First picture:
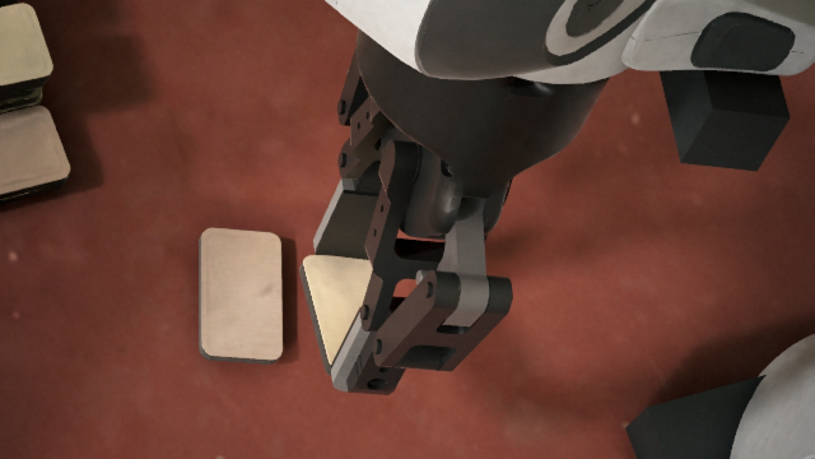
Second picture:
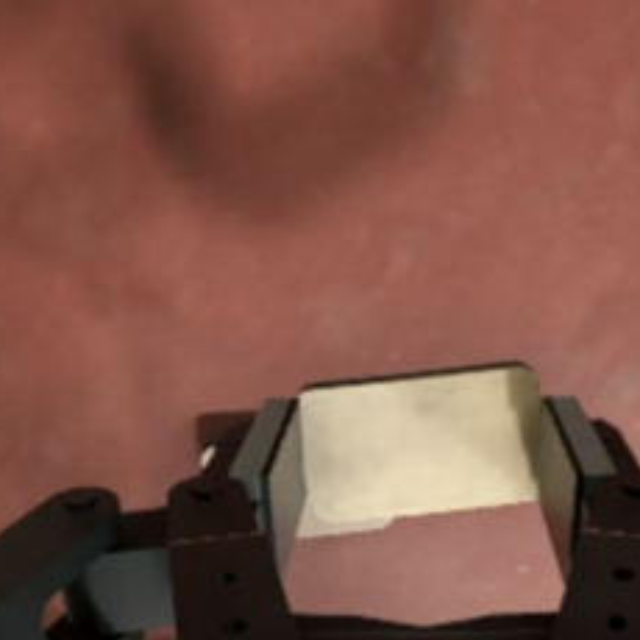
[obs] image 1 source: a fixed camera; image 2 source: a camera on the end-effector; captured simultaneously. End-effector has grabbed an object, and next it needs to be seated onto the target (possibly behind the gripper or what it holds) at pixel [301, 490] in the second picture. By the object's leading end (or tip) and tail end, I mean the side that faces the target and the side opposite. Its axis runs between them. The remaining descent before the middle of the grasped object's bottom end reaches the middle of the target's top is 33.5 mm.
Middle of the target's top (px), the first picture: [242, 293]
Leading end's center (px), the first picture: [350, 320]
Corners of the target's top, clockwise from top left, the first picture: [200, 225], [282, 232], [283, 361], [201, 355]
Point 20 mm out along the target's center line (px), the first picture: [255, 271]
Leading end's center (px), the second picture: [421, 438]
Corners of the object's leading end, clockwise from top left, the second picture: [292, 384], [534, 357], [544, 487], [315, 512]
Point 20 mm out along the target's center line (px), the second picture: [313, 535]
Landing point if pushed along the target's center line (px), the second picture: [382, 375]
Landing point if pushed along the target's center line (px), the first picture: [325, 355]

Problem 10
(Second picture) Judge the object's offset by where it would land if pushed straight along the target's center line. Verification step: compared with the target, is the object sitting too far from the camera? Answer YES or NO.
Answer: NO

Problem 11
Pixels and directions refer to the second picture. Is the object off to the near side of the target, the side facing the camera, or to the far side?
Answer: near

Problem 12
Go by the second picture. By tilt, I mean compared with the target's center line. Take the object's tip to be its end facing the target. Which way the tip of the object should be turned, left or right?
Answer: It should be turned to the left.

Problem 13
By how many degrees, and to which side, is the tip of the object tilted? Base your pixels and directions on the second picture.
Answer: 13° to the right

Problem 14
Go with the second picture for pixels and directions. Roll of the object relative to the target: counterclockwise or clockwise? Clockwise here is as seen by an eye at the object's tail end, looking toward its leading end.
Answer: Counterclockwise

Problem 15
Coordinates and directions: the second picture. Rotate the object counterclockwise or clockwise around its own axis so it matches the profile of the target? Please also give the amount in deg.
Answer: 7° clockwise

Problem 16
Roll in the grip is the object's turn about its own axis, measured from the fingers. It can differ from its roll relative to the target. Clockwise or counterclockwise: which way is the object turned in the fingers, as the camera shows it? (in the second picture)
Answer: counterclockwise

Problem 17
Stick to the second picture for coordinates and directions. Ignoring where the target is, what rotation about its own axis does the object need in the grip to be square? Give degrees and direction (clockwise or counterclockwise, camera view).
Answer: 6° clockwise

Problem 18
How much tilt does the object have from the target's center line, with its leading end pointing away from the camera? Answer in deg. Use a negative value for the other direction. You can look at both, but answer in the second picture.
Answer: +10

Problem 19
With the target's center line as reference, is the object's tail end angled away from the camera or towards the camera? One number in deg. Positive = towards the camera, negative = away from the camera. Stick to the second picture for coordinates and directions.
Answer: +10

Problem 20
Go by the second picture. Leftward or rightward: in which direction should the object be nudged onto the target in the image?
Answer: Leftward
